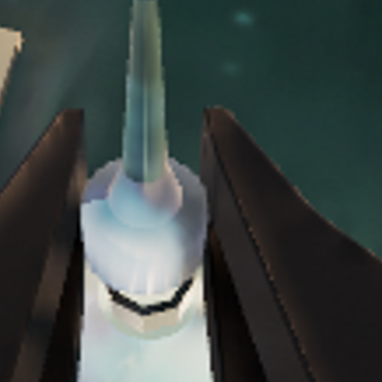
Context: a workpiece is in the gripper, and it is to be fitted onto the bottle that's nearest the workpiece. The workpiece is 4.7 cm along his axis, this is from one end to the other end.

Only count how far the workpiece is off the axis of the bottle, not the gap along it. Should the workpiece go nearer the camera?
Yes
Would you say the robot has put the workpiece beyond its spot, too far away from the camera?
Yes
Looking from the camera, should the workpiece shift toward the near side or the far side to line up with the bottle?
Near side
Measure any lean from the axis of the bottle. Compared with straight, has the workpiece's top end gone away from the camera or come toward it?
Away
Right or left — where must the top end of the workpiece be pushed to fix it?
It must be pushed to the left.
